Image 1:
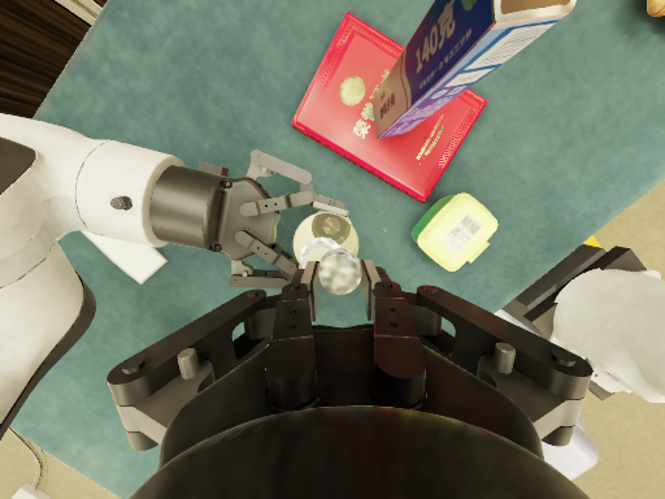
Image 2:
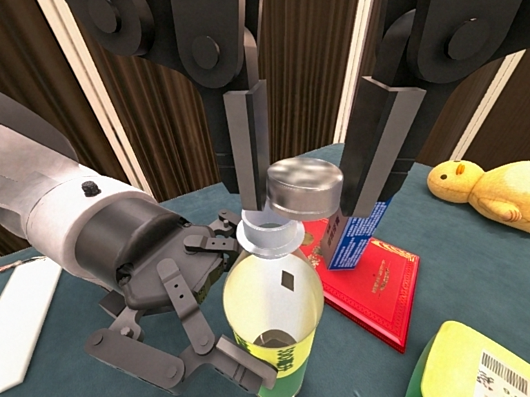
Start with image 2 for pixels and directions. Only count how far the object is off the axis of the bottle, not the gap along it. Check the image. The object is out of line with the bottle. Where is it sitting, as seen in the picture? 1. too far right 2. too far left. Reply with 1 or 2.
1
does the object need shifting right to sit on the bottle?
no
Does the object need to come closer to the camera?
No.
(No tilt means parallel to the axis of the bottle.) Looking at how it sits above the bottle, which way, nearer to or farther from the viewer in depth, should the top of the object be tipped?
Toward the viewer
